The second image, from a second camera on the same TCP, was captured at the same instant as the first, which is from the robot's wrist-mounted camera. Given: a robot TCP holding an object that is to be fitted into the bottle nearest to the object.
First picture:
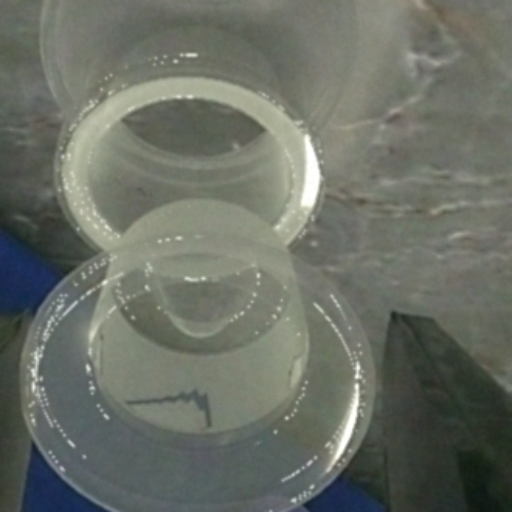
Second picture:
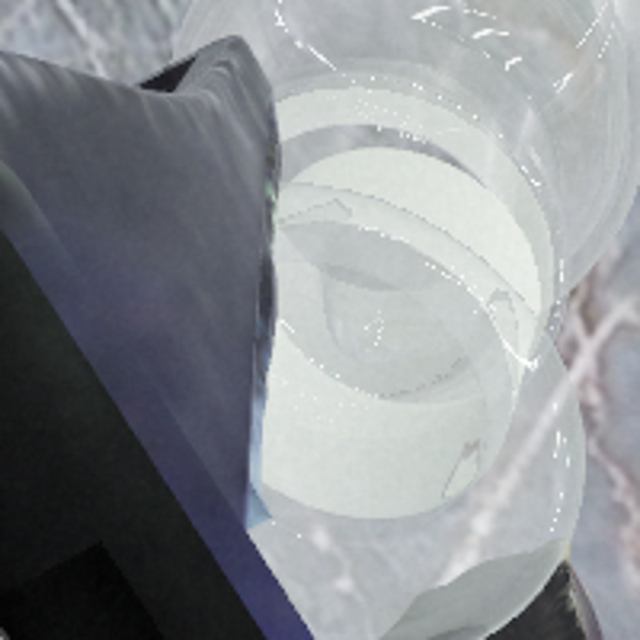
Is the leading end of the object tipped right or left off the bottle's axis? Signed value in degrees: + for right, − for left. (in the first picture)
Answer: 0

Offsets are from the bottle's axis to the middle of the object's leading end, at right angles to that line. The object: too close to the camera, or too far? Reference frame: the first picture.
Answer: Too far

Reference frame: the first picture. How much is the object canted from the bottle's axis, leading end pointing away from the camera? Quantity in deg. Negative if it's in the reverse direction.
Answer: 10

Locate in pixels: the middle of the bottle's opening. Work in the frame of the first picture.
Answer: (190, 183)

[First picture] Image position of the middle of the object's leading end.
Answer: (201, 279)

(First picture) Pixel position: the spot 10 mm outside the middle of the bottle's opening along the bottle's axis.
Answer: (186, 235)

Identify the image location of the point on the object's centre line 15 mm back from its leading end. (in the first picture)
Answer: (198, 351)

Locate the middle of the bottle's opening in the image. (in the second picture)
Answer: (360, 267)

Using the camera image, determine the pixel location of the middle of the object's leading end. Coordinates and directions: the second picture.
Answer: (397, 279)

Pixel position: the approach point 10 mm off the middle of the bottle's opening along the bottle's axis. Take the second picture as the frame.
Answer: (343, 322)

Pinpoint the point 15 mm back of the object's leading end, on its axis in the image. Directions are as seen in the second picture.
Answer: (341, 381)

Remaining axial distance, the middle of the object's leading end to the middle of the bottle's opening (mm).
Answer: 11 mm

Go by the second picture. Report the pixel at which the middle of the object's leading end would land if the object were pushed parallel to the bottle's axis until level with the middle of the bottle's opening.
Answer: (412, 219)

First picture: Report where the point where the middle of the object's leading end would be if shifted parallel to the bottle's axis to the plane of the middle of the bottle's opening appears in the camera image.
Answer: (204, 220)

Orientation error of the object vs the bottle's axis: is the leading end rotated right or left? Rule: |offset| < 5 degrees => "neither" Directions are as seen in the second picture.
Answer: Right

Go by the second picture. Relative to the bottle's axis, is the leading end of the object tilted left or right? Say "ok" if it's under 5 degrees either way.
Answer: Right
